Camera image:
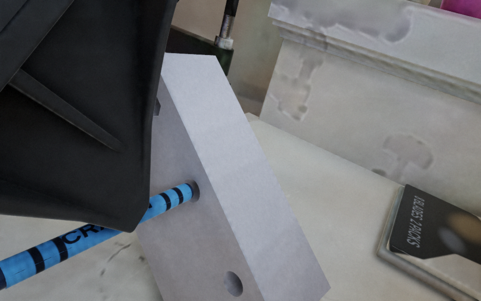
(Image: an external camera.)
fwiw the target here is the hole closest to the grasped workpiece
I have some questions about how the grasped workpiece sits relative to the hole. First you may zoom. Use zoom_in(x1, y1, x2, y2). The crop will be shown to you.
zoom_in(130, 130, 230, 230)
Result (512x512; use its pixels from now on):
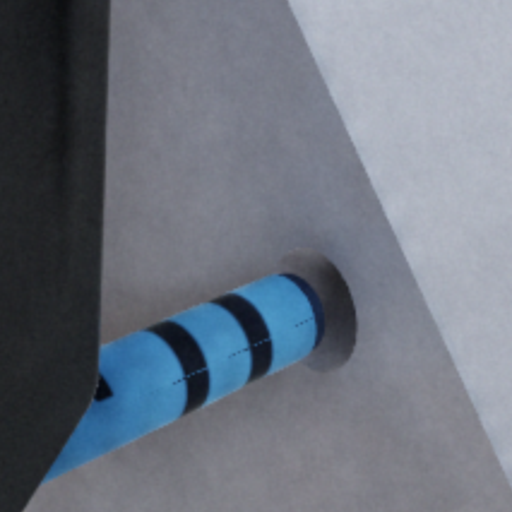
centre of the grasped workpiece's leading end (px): (298, 310)
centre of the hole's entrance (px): (312, 310)
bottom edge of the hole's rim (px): (333, 372)
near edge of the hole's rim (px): (352, 296)
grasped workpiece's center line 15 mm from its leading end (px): (167, 370)
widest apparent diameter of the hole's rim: 130 px
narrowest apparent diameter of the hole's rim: 80 px
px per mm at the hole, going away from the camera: 6.9
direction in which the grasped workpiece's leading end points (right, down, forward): [0.59, -0.23, 0.77]
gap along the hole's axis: 2 mm
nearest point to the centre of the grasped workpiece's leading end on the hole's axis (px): (296, 315)
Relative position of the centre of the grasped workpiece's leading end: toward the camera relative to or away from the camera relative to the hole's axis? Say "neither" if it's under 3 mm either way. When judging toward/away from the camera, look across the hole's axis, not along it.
neither
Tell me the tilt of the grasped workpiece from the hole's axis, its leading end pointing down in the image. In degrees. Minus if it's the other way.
-4
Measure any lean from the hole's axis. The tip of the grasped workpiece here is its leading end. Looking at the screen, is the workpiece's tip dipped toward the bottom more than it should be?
No
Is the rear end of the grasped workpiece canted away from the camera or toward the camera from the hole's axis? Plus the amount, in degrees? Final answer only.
toward, 2°
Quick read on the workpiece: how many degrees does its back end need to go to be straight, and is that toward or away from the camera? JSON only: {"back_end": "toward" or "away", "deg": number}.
{"back_end": "away", "deg": 2}
